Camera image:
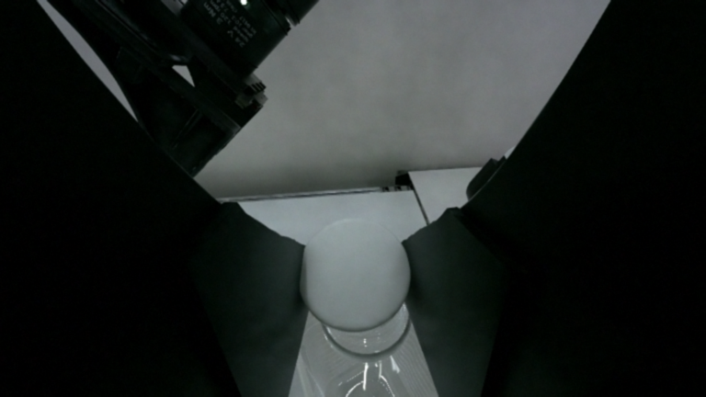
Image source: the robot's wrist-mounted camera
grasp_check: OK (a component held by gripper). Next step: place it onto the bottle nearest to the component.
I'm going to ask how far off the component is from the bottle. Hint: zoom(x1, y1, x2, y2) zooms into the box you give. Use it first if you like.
zoom(250, 187, 460, 397)
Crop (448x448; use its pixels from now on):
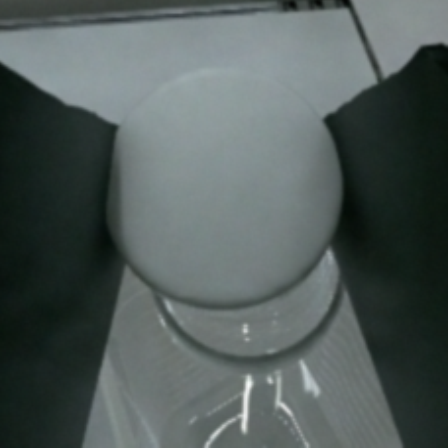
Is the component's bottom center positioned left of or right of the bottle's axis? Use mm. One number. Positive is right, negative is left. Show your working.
Bottom at (223,191), bottle at (244,222)
Gap along the axis ≈ 10.7 mm
Pushed straight on, it lands at (226,223)
Its miss has a component of 18.2 px left
Scale that way ≈ 5.17 px/mm
Offset = 18.2 / 5.17 = 3.5 mm
Answer: -3.5
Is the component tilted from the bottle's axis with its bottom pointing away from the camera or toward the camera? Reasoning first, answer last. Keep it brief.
Bottom at (223,191)
10 mm back along its center line: (222,174)
If it were straight, that would be at (219,156)
The difference has a component of 16.0 px toward the camera
At about 5.07 px/mm, that's 16.0 / 5.07 = 3.2 mm
Its upper end leans asin(3.2 / 10) = 19° that way, so its bottom points away from the camera
Answer: Away
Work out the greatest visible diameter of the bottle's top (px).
183
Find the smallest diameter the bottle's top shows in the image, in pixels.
171
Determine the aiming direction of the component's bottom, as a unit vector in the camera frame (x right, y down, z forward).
[0.02, 0.55, 0.83]
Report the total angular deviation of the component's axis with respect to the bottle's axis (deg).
18
